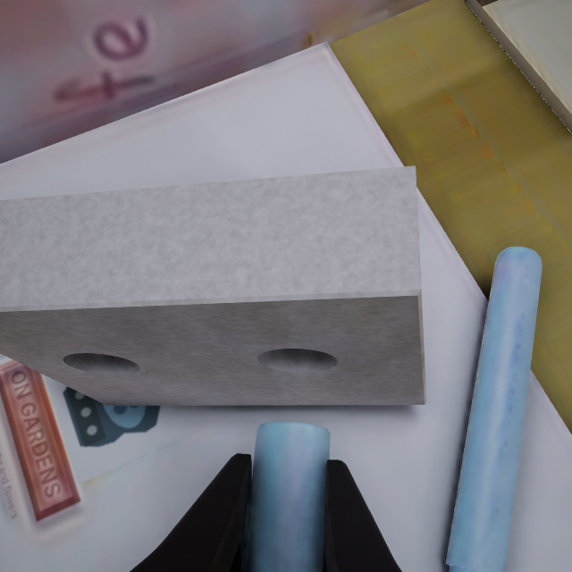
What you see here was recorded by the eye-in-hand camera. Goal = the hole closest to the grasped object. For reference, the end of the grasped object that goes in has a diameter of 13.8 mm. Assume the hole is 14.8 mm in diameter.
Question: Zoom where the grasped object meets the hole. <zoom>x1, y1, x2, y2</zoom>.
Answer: <zoom>140, 282, 430, 572</zoom>
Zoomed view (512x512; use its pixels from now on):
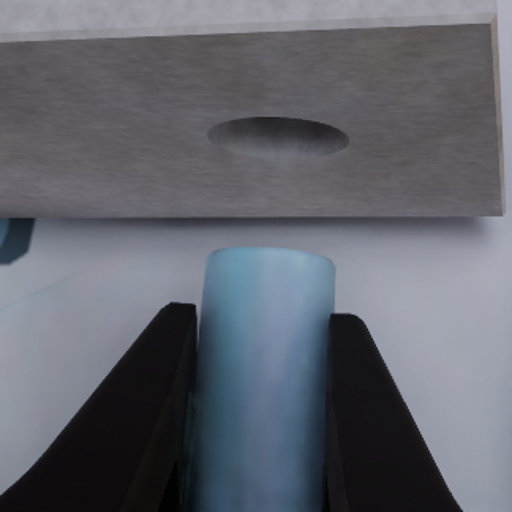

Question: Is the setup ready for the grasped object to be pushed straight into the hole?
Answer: No. Move the grasped object 6 mm nearer to the camera. Then slide it straight in.

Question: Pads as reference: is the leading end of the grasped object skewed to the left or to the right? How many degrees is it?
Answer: 0 degrees

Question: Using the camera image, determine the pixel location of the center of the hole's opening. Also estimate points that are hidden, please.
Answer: (277, 139)

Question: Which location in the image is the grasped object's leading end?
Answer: (270, 259)

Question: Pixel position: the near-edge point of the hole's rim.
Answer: (278, 117)

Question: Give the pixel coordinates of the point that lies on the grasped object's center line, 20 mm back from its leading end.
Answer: (258, 464)

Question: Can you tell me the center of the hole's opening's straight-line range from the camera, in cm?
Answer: 11.6 cm

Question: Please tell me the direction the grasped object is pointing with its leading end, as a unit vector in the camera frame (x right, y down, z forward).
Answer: [0.06, -0.92, 0.39]

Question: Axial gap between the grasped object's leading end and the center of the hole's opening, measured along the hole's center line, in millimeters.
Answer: 11 mm

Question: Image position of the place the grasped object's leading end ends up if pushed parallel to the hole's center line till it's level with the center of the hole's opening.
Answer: (275, 154)

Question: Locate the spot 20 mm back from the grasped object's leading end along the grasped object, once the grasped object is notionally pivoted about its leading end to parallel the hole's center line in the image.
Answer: (262, 464)
